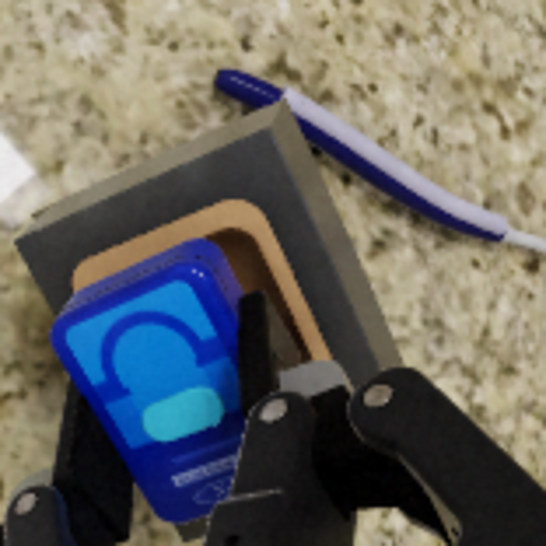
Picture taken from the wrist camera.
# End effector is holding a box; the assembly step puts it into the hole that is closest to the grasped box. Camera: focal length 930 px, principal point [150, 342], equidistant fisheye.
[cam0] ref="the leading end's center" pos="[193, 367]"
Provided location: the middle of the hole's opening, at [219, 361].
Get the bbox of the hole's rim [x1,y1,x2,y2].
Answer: [86, 218, 348, 483]

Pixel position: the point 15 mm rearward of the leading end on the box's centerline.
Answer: [182, 399]

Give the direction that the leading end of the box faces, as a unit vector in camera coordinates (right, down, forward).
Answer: [0.19, -0.43, 0.88]

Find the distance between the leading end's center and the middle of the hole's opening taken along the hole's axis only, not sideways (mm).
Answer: 16.6 mm

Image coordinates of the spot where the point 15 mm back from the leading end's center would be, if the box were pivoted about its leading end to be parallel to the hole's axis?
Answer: [178, 399]

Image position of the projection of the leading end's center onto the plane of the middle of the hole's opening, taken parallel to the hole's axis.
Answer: [206, 336]

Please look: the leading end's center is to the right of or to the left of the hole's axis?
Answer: left

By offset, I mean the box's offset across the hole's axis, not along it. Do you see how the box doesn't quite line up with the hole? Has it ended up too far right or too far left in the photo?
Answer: It's ended up too far left.

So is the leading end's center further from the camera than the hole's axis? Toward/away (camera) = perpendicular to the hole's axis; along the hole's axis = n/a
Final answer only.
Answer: no

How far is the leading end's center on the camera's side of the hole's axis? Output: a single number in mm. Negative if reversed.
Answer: 5.1
